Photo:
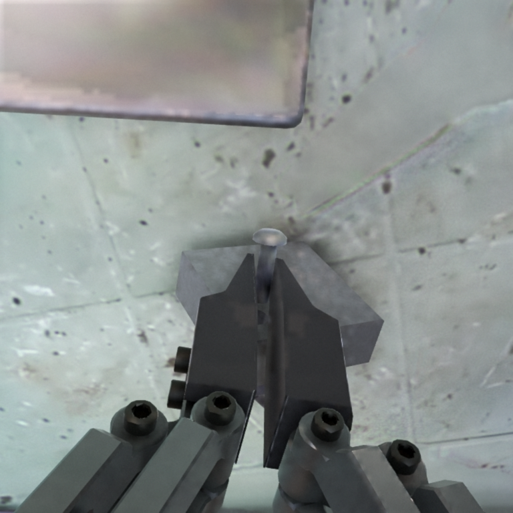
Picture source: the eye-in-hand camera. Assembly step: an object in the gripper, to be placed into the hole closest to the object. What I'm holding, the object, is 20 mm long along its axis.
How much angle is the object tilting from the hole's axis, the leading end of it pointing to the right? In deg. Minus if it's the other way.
4

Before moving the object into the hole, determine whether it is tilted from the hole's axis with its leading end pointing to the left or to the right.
right

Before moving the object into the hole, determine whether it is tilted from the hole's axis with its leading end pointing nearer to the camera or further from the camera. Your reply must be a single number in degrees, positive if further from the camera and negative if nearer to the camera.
-9

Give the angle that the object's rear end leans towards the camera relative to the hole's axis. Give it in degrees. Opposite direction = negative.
-9

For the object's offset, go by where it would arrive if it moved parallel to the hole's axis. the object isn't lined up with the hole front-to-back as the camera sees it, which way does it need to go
forward, toward the camera

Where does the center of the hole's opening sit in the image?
(255, 316)

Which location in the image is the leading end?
(260, 300)

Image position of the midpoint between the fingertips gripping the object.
(262, 259)

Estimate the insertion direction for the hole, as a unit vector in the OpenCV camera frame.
[-0.19, 0.85, 0.49]

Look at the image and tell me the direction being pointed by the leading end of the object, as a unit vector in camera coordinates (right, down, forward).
[-0.13, 0.93, 0.35]

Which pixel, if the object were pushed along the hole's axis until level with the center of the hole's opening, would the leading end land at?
(259, 306)

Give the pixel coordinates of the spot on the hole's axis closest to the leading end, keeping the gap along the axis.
(257, 310)

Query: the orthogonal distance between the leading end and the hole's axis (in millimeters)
5
